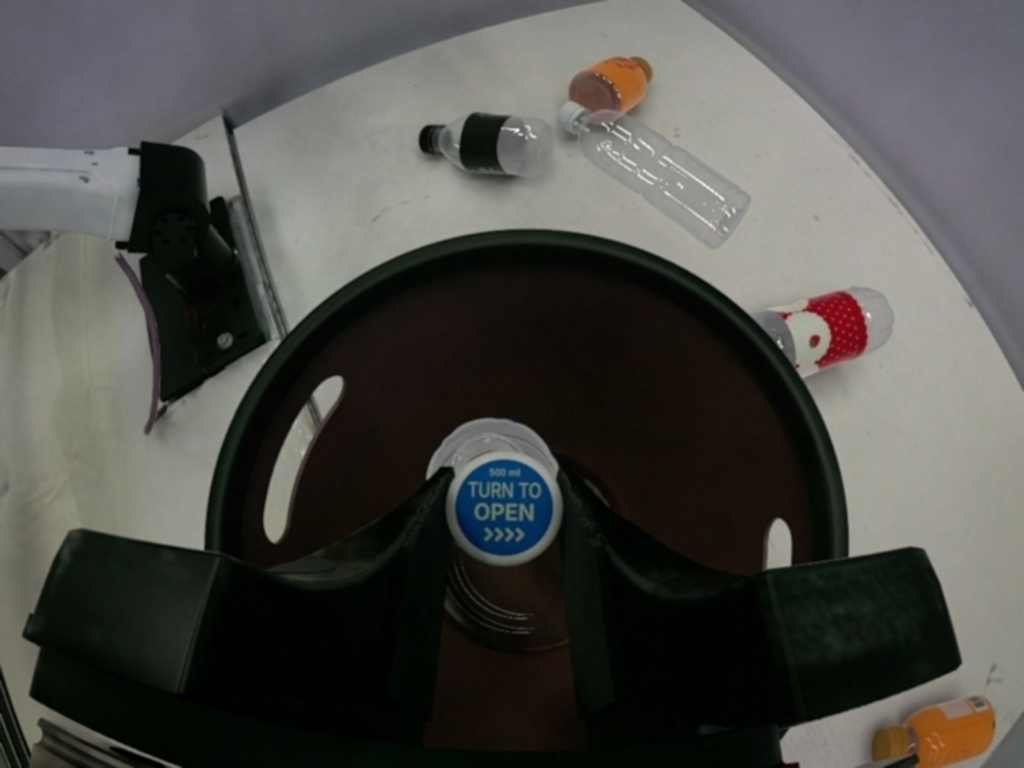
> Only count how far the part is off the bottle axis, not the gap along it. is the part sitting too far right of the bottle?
yes
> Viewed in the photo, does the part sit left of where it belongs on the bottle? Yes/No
No
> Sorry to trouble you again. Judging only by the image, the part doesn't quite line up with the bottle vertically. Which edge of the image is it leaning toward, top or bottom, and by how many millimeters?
Bottom, 18.2 mm
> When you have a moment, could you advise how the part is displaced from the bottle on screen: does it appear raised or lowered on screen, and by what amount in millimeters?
Lowered, 18.2 mm
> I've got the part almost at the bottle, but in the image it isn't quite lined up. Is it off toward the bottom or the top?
bottom
